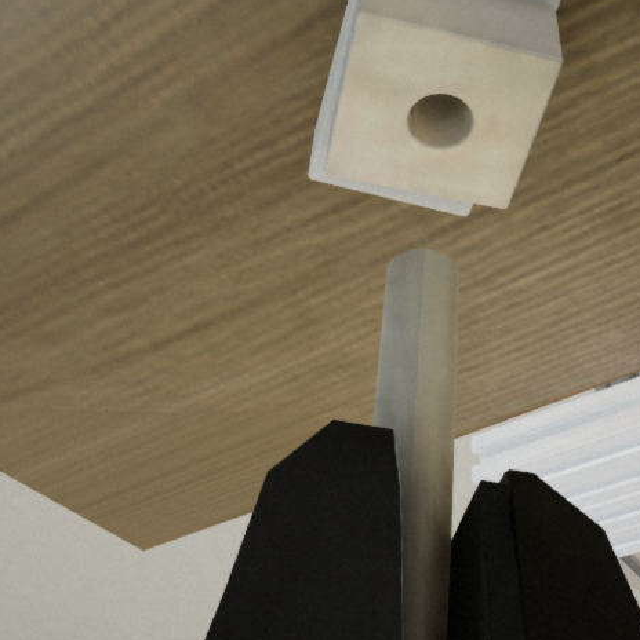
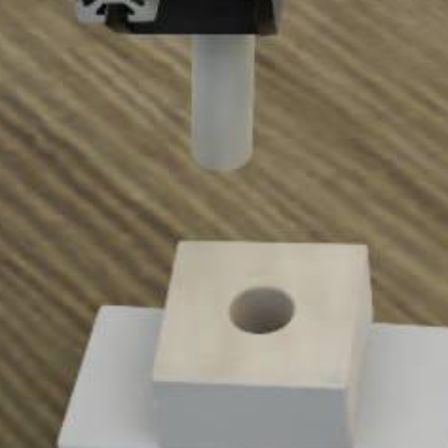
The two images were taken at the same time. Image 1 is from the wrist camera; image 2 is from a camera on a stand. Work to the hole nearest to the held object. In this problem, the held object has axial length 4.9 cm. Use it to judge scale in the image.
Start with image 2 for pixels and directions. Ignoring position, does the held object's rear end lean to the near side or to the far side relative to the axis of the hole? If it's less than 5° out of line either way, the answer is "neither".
neither
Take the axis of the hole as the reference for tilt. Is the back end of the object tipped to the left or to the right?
right
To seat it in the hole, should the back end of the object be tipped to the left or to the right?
left
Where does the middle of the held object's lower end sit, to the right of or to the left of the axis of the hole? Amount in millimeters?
Left, 3.4 mm
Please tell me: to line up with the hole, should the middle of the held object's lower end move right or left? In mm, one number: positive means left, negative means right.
-3.4
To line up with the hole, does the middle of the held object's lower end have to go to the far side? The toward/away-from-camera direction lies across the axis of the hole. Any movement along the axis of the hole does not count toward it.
Yes
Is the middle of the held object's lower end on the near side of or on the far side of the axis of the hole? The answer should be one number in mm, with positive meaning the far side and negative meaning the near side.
-2.1
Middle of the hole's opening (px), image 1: (440, 122)
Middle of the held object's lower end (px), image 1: (423, 272)
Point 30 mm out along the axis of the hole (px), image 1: (439, 264)
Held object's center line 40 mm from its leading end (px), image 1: (403, 595)
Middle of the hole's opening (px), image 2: (261, 309)
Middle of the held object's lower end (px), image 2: (221, 150)
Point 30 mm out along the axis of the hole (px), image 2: (246, 163)
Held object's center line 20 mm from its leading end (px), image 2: (223, 48)
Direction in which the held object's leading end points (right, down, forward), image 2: [0.01, 0.70, 0.71]
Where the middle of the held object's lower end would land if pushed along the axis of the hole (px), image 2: (239, 321)
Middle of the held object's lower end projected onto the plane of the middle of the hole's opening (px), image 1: (427, 102)
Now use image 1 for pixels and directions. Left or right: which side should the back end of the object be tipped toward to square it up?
Right
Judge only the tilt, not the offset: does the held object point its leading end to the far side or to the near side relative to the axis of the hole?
Near side
